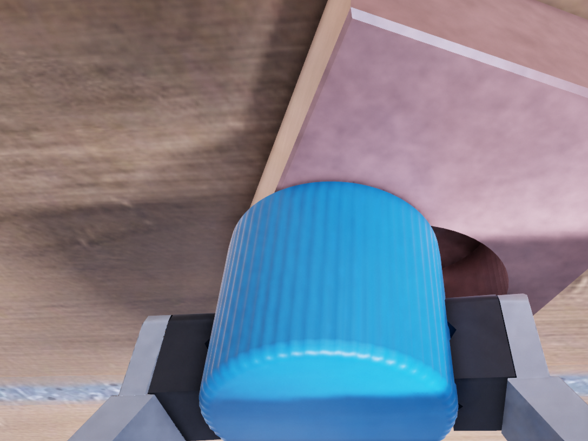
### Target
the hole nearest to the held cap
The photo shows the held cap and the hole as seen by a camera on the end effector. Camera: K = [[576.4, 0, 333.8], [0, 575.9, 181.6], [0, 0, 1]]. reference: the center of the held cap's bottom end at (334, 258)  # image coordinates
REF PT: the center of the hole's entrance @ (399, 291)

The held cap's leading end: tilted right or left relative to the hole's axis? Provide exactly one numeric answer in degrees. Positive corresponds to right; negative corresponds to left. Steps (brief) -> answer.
Leading end at (334, 258)
30 mm back along its center line: (328, 400)
If it were straight, that would be at (327, 406)
The difference has a component of 2.0 px right
At about 6.12 px/mm, that's 2.0 / 6.12 = 0.3 mm
Its rear end leans asin(0.3 / 30) = 1° that way, so its leading end points left
=> -1
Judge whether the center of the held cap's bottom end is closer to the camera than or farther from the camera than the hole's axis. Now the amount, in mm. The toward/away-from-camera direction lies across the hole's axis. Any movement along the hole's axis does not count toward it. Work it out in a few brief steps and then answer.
Leading end at (334, 258), hole at (399, 291)
Gap along the axis ≈ 1.9 mm
Pushed straight in, it lands at (334, 251)
Its miss has a component of 40.5 px closer to the camera
Scale that way ≈ 2.75 px/mm
Offset = 40.5 / 2.75 = 14.7 mm
=> 14.7 mm closer
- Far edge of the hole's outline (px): (396, 343)
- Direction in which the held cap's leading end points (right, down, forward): [0.03, -0.67, 0.74]
